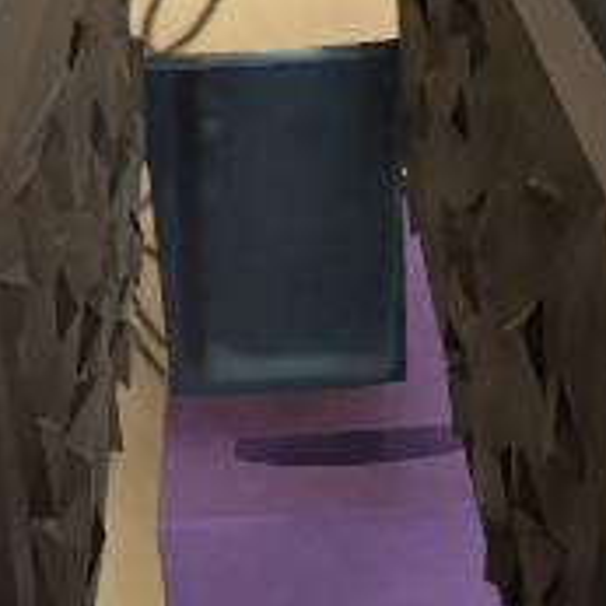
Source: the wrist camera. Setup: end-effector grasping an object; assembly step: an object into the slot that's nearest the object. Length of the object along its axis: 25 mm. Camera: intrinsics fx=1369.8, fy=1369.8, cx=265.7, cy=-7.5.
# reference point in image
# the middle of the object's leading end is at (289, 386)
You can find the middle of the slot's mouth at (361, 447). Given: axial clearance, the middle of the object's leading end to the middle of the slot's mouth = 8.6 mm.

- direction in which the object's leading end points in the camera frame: [0.06, 0.92, 0.40]
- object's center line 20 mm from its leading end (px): (272, 120)
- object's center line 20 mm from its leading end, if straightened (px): (270, 119)
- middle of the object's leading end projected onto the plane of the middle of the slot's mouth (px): (296, 488)

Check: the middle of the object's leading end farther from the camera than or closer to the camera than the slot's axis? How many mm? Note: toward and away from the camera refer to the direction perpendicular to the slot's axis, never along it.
closer, 3.7 mm

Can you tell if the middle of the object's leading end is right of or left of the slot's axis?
left

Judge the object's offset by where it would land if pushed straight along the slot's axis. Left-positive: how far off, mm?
4.6 mm
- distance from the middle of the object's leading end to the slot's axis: 5.9 mm
